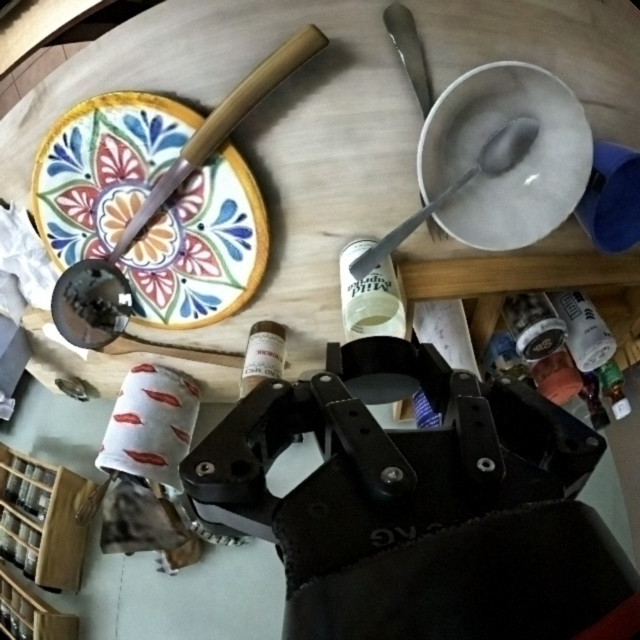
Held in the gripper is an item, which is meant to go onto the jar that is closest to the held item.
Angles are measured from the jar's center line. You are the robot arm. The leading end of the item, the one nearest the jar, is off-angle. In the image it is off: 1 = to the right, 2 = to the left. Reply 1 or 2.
1
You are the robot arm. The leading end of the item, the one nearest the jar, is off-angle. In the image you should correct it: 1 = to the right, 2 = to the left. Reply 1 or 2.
2
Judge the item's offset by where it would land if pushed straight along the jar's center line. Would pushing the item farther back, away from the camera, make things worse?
No
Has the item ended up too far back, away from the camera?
No
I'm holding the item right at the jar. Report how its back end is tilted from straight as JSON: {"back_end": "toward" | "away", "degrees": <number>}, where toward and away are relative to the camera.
{"back_end": "away", "degrees": 7}
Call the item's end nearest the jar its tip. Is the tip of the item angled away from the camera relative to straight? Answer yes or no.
no
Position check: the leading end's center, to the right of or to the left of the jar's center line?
left
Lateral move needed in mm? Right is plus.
2.2 mm
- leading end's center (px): [375, 357]
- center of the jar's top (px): [376, 334]
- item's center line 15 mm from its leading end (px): [377, 381]
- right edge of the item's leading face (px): [417, 353]
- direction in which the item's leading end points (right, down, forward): [0.02, -0.82, 0.57]
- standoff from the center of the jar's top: 37.0 mm
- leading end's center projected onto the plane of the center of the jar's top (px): [369, 311]
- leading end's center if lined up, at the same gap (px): [381, 378]
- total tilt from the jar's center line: 8°
